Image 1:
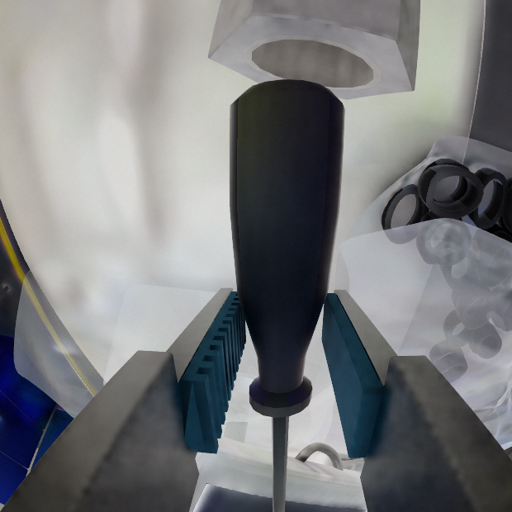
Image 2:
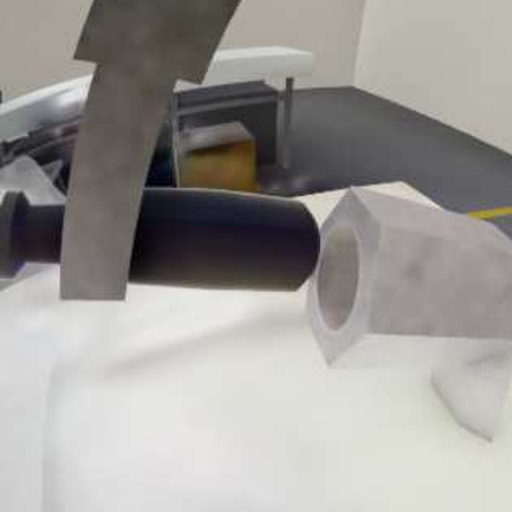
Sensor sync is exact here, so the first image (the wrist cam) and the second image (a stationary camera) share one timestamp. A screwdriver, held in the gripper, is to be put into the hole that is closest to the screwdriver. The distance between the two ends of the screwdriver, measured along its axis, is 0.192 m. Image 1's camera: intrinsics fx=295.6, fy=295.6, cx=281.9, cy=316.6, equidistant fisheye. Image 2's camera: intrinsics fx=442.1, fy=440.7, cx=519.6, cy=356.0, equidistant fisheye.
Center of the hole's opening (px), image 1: (313, 66)
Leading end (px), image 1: (290, 91)
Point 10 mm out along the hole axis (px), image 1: (308, 97)
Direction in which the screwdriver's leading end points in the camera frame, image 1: [0.02, -0.91, -0.41]
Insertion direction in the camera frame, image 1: [0.13, -0.90, -0.42]
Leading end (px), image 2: (305, 247)
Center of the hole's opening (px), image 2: (336, 276)
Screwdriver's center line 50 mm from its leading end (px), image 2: (142, 238)
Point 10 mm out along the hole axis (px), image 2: (307, 273)
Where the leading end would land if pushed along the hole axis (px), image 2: (337, 252)
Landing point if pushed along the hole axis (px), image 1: (295, 55)
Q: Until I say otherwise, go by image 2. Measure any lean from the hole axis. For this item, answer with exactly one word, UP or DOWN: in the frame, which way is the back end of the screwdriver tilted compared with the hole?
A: DOWN
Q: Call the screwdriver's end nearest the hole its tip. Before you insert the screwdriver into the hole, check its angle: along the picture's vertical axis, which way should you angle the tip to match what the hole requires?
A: Down
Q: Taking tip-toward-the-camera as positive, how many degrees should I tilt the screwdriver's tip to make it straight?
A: 6 degrees
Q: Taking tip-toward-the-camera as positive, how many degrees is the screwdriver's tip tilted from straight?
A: -6 degrees
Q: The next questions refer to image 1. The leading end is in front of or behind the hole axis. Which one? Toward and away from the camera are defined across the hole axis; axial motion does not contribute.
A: In front
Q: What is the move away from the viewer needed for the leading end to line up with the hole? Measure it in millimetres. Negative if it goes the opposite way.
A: 6.0
